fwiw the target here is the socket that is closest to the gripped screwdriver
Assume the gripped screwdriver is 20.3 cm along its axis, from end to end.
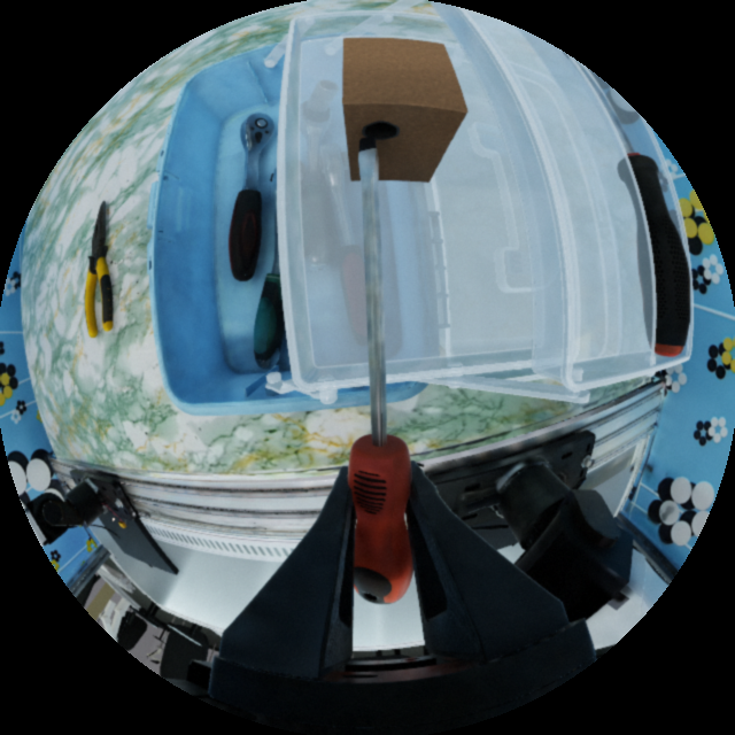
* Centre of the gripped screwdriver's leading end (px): (367, 137)
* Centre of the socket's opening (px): (380, 131)
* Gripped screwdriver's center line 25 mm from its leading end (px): (371, 200)
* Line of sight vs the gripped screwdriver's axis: 52 degrees
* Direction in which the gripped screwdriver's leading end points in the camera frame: [-0.04, -0.97, -0.23]
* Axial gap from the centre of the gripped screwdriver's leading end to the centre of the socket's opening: 2.7 mm
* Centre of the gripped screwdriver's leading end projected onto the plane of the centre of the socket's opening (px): (366, 132)
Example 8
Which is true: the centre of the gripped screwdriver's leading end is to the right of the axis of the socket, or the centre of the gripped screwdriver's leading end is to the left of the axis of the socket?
Left
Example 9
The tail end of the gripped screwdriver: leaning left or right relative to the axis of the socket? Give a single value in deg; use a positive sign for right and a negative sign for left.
0
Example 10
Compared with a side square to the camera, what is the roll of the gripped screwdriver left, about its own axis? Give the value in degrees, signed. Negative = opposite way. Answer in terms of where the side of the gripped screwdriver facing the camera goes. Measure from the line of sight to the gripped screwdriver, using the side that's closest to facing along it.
22
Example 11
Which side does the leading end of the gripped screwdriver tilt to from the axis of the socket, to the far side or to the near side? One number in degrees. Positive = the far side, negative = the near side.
-1
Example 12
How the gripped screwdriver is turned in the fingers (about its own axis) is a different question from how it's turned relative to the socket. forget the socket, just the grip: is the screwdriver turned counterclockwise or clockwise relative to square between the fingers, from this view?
counterclockwise
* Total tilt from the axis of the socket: 1 degree
